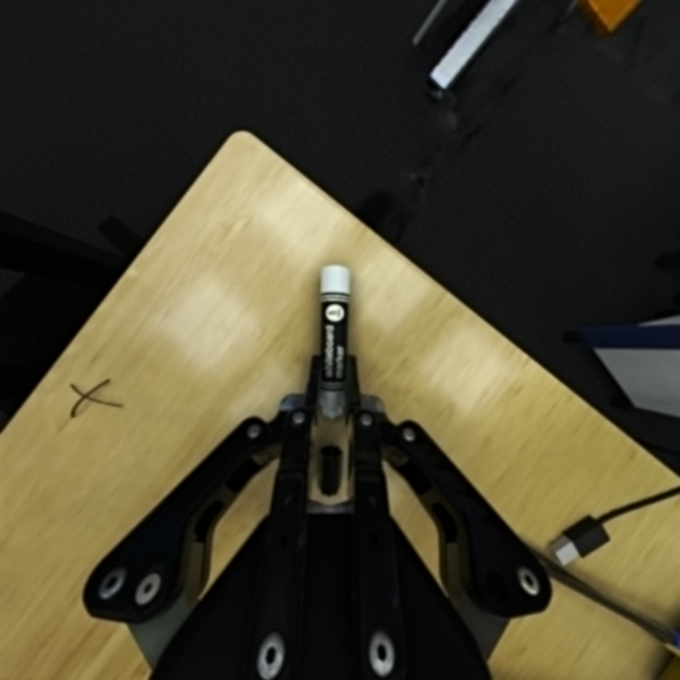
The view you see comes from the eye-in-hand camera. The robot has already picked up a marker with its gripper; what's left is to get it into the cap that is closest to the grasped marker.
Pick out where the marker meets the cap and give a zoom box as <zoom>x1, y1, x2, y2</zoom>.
<zoom>250, 300, 420, 470</zoom>
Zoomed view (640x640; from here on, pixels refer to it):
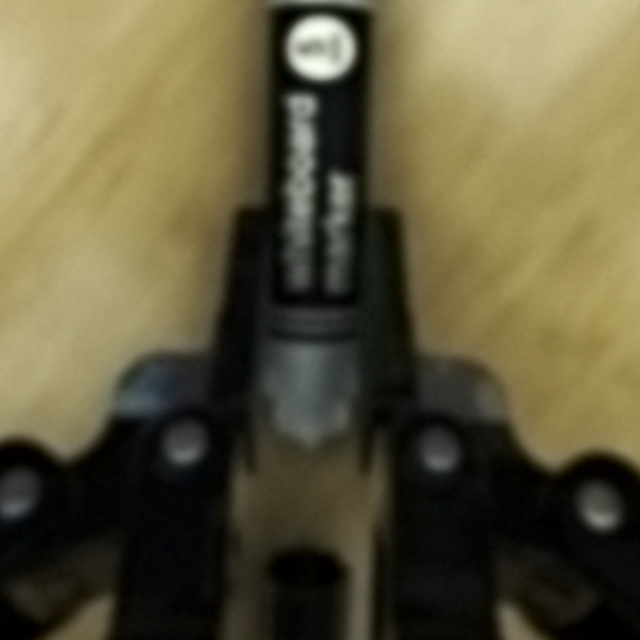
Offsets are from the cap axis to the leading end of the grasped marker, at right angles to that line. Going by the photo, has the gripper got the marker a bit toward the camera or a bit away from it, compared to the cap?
A bit toward the camera, 2 mm.
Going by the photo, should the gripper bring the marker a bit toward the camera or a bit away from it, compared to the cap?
A bit away from the camera, 2 mm.
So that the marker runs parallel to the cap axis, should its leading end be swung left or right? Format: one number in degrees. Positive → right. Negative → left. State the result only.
-1
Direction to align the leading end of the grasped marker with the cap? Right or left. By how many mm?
0 mm
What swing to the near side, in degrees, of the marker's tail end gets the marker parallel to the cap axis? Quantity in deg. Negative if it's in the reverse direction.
-1
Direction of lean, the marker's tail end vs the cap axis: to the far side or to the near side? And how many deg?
near side, 1 degree
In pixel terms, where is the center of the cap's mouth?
(305, 569)
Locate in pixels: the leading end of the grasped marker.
(309, 446)
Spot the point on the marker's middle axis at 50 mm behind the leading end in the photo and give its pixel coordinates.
(317, 167)
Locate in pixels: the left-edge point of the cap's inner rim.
(268, 568)
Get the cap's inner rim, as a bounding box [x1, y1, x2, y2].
[268, 548, 341, 591]
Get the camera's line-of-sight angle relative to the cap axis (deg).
59 degrees
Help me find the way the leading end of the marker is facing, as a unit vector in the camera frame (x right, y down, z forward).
[-0.03, 1.00, 0.03]
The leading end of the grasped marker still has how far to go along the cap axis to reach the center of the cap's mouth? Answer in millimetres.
23 mm
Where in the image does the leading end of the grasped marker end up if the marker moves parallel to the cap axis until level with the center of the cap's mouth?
(304, 574)
